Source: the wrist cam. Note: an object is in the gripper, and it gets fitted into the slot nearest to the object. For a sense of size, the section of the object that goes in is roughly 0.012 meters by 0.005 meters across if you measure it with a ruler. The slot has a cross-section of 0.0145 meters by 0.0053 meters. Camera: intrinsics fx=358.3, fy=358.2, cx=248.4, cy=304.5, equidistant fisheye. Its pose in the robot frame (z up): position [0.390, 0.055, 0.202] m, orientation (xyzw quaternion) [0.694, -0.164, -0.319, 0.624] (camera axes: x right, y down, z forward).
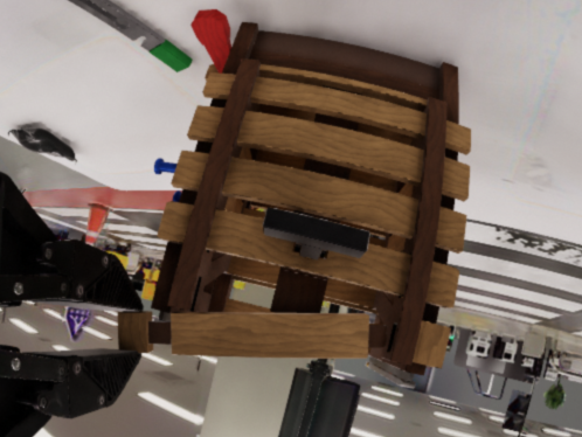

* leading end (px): x=385, y=335
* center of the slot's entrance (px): x=391, y=337
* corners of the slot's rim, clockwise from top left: x=393, y=324, x=396, y=324, x=390, y=351, x=387, y=350
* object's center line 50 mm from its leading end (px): x=289, y=335
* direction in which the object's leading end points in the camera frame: [0.99, 0.01, -0.11]
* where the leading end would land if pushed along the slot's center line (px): x=392, y=337
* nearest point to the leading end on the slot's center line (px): x=385, y=336
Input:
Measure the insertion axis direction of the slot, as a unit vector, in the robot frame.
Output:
[0.84, -0.55, 0.00]
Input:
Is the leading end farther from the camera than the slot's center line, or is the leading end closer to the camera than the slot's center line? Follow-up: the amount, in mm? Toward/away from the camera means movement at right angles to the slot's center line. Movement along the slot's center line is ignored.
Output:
Can't tell exactly from this view: somewhere between 4.0 mm closer and 6.0 mm farther. I'd look again from closer, or from another side.
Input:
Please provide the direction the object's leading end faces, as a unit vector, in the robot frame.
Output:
[0.81, -0.54, -0.23]
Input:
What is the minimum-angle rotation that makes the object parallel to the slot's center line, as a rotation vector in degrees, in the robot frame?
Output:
[-7, -11, 1]
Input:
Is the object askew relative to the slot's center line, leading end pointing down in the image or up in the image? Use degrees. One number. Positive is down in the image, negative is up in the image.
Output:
-13
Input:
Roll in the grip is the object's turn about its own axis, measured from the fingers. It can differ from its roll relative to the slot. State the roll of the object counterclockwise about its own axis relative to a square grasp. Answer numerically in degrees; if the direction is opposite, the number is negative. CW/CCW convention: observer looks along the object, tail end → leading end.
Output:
-8
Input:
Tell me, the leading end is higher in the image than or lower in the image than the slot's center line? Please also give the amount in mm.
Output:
higher, 0.3 mm
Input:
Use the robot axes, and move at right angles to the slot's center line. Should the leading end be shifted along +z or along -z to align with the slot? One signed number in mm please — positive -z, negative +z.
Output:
-0.3
